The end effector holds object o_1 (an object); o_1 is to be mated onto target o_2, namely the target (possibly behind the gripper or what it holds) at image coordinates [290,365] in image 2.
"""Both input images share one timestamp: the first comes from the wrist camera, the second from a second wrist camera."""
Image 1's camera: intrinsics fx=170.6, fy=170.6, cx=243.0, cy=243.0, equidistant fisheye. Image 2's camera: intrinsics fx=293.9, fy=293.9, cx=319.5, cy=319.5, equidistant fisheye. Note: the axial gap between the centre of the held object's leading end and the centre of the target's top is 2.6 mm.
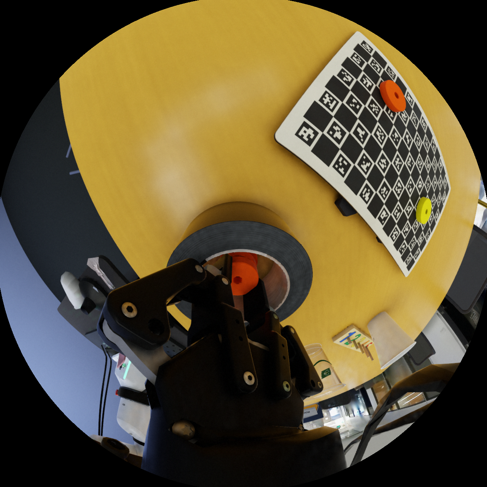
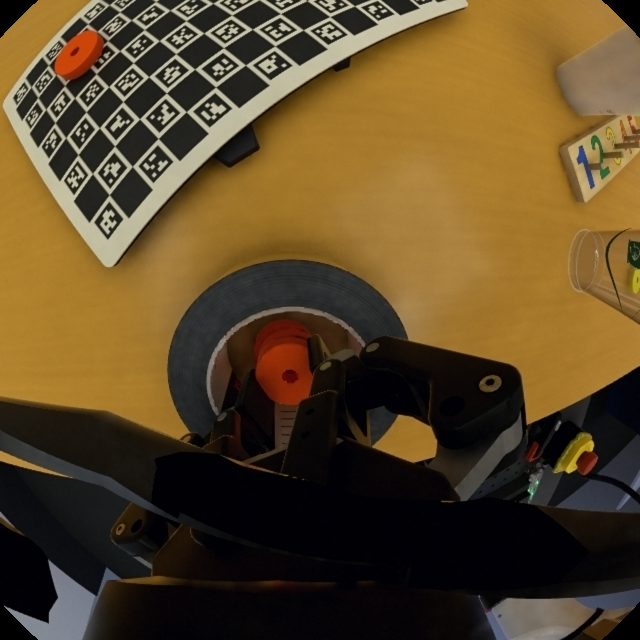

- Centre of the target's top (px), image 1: [237, 271]
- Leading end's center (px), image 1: [237, 273]
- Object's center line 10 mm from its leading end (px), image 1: [237, 280]
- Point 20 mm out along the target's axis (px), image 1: [238, 286]
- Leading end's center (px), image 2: [290, 367]
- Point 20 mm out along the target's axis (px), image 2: [292, 383]
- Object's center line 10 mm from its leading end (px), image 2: [290, 376]
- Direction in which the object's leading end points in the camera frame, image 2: [-0.08, -0.30, 0.95]
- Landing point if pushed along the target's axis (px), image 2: [290, 365]
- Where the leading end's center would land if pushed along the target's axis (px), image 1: [237, 271]

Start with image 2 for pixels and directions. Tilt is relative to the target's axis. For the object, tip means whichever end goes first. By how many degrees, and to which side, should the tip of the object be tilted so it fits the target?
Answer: 3° to the left

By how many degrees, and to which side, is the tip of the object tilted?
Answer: 3° to the right

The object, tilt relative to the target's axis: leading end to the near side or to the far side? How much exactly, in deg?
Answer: 0°
